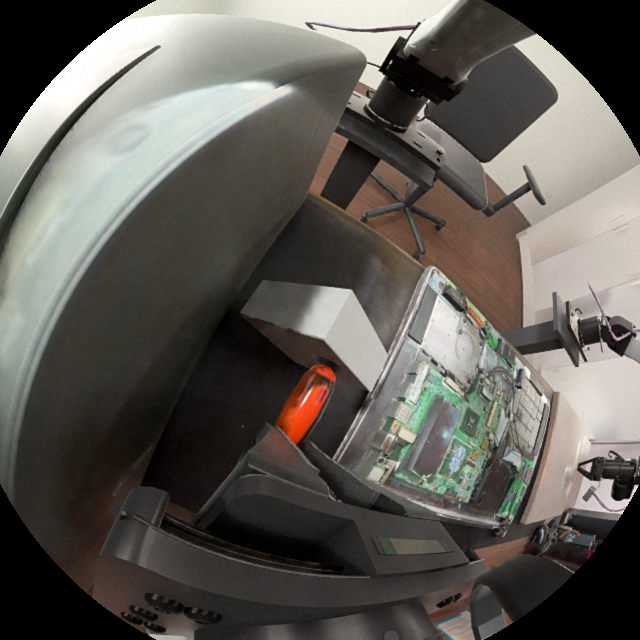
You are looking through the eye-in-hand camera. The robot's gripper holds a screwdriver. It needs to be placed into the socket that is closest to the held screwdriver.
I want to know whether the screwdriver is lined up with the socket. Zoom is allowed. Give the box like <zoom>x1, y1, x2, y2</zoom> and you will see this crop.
<zoom>270, 310, 390, 430</zoom>
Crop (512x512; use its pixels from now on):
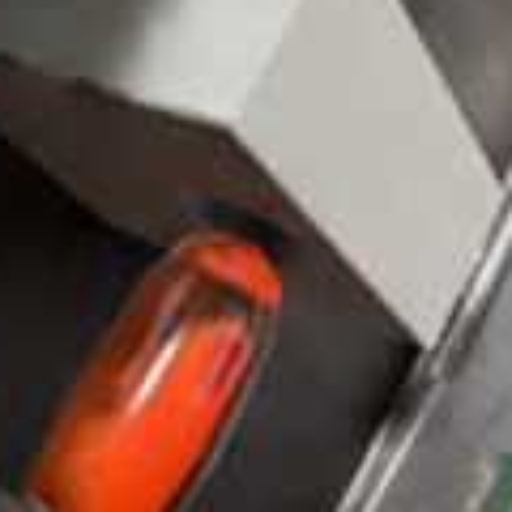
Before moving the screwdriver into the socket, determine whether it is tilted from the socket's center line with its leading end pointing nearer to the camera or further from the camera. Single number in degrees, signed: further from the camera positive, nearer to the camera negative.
0
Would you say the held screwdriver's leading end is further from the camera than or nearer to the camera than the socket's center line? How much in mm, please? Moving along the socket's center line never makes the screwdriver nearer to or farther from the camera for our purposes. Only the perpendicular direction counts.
Hard to tell from this view: probably between 11.0 mm nearer and 0.0 mm. I'd look again from closer, or from another side.
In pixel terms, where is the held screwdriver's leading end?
[243, 245]
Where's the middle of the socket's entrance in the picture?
[251, 232]
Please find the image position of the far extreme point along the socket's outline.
[243, 246]
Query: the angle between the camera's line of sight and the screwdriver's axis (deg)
79 degrees
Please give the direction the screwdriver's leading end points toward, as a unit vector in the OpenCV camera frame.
[0.48, -0.81, 0.33]
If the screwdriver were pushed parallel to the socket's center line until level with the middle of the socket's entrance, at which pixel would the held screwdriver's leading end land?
[252, 229]
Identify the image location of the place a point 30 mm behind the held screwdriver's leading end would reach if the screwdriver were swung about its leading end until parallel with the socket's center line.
[123, 458]
